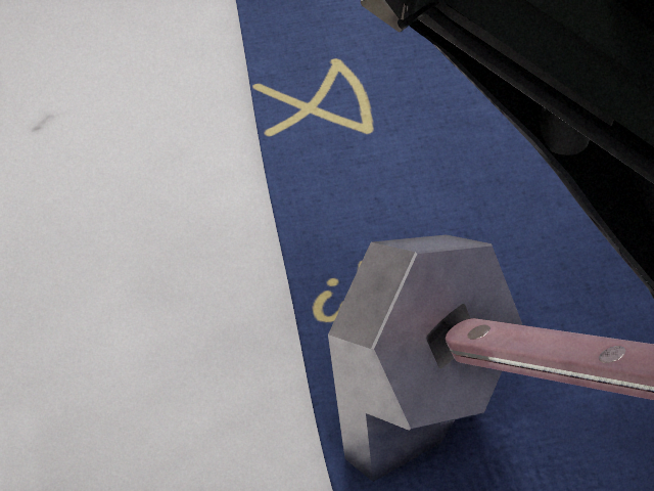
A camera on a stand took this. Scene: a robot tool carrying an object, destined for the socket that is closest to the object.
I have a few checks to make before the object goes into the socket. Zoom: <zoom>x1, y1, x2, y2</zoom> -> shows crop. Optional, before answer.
<zoom>390, 240, 570, 420</zoom>
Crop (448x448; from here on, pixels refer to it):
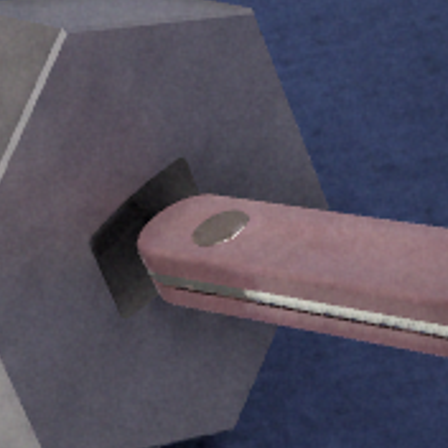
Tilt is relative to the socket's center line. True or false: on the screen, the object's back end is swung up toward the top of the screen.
True
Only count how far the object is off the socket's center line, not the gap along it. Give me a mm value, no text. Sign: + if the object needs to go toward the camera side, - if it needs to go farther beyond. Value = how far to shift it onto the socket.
0.7
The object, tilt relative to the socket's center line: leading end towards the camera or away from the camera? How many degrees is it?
Away, 4°
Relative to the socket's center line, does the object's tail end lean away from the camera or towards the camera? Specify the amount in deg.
Towards, 4°
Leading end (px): [163, 244]
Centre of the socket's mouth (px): [153, 238]
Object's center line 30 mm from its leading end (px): [356, 276]
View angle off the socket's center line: 45°
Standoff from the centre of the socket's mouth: 1.0 mm
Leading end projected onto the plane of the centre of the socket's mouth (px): [156, 242]
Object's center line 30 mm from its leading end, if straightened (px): [363, 303]
